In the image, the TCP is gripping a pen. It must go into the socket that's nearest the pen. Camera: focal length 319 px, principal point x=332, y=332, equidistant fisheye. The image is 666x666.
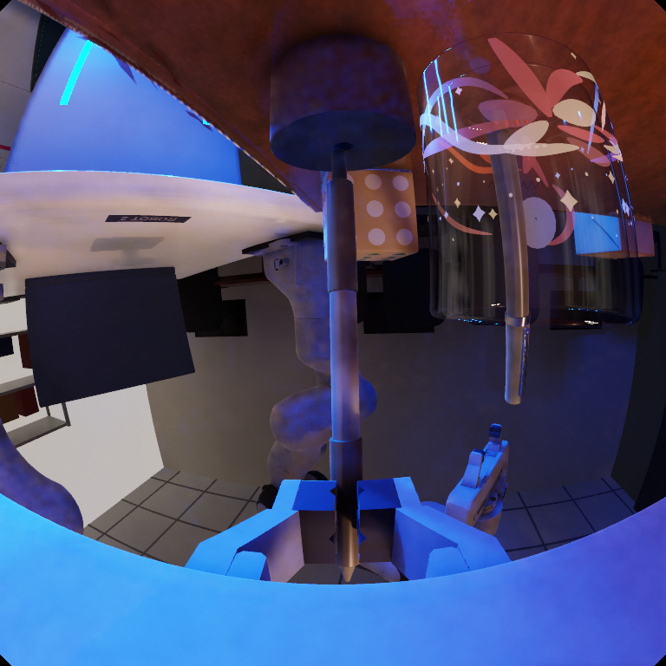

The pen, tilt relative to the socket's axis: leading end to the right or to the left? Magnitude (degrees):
right, 1°

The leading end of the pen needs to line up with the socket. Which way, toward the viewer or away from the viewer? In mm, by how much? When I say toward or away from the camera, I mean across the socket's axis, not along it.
toward, 2.6 mm

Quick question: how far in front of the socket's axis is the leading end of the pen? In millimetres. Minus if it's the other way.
-2.6

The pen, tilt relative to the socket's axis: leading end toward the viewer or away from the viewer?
away
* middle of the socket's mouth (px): x=343, y=146
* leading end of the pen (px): x=338, y=152
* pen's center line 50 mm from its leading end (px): x=342, y=288
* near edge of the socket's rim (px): x=343, y=142
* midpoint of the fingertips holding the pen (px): x=346, y=498
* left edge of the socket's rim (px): x=333, y=147
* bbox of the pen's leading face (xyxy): [331, 147, 345, 156]
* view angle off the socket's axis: 64°

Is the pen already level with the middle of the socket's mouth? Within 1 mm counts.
yes
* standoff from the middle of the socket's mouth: 0.9 mm
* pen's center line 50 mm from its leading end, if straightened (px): x=345, y=293
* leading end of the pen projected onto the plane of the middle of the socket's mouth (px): x=338, y=150
